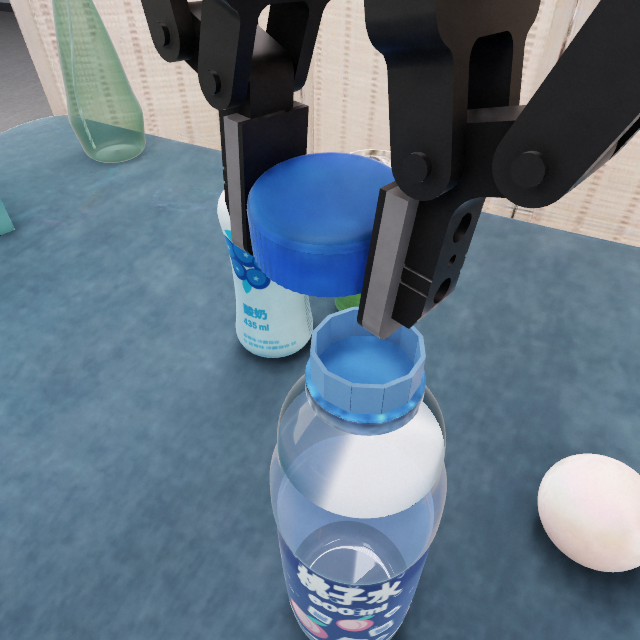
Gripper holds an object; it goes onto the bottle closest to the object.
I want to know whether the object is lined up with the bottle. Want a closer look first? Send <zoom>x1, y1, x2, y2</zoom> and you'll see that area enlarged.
<zoom>200, 180, 490, 470</zoom>
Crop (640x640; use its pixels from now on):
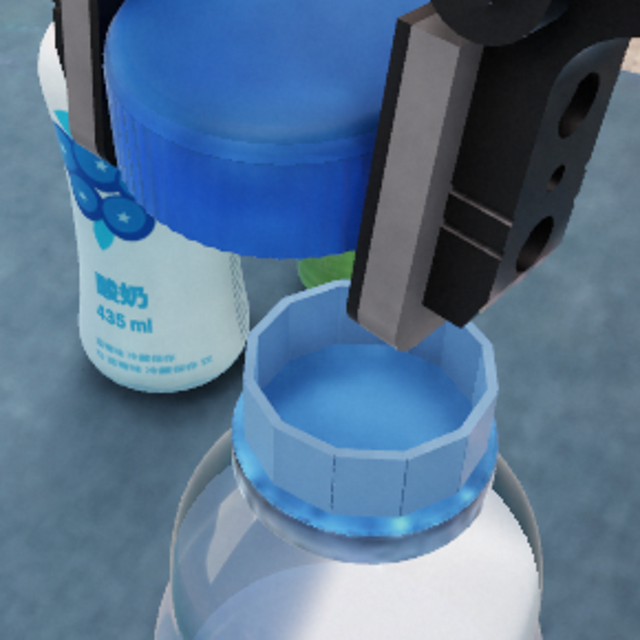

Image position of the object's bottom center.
(288, 139)

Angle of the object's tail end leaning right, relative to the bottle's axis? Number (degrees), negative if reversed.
-1

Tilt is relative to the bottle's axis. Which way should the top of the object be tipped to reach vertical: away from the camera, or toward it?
away

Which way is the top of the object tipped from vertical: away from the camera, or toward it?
toward

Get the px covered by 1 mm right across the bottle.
7.5

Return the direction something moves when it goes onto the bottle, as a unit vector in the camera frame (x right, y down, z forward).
[0.00, 0.74, 0.67]

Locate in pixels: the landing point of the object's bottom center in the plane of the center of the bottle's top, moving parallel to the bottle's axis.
(285, 338)

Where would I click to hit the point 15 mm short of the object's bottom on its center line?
(287, 28)

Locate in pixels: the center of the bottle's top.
(369, 361)

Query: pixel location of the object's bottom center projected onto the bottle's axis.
(388, 160)

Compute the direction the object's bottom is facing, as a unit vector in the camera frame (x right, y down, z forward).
[0.02, 0.67, 0.74]

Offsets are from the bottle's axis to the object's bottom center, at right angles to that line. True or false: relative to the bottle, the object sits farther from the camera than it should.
True

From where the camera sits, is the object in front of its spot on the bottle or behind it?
behind
